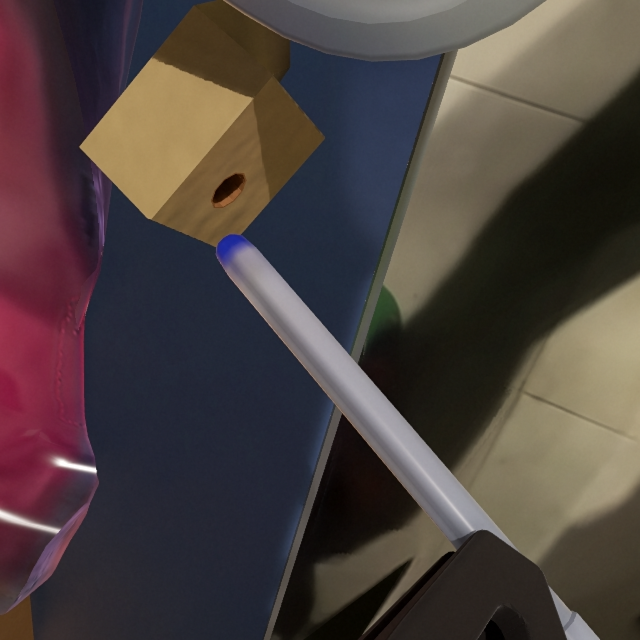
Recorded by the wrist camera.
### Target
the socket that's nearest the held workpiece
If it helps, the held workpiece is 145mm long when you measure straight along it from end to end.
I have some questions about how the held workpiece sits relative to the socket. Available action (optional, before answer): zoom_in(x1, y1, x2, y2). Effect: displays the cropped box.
zoom_in(80, 120, 320, 360)
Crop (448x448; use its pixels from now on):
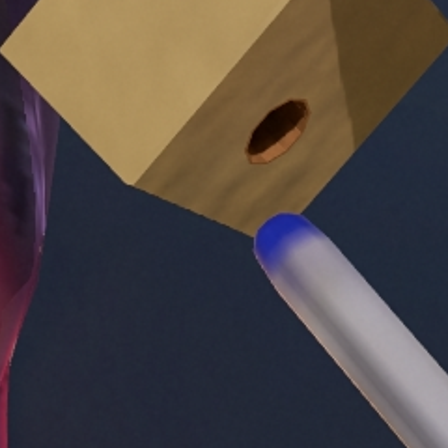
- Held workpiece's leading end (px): (272,229)
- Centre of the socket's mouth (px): (278,131)
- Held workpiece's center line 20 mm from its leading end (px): (373,348)
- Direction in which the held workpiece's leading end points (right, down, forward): [-0.63, -0.73, 0.27]
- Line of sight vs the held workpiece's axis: 64.3 degrees
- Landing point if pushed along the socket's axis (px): (226,181)
